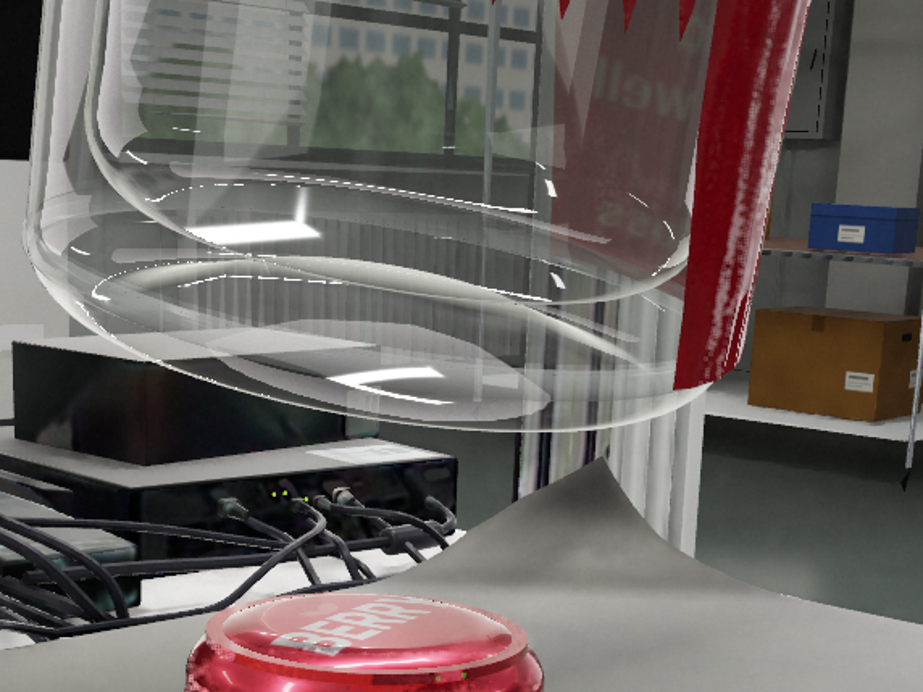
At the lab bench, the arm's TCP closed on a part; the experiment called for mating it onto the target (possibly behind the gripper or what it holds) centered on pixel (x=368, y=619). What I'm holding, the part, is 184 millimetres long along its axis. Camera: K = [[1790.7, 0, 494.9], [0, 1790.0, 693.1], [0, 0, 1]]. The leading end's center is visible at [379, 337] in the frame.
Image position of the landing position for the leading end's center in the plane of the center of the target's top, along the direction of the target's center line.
[371, 603]
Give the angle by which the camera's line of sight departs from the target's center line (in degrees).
76
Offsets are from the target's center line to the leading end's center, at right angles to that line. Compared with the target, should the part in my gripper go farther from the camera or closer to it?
It should go closer to the camera.
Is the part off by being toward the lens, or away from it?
Away from the lens, 5 mm.
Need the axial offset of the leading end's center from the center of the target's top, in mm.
21
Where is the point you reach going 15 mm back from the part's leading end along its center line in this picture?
[408, 136]
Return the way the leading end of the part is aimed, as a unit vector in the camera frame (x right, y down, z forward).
[-0.17, 0.89, 0.42]
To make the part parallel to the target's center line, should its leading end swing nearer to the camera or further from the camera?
Nearer
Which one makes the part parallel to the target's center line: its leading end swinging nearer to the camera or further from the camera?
Nearer
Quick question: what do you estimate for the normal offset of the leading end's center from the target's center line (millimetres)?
5
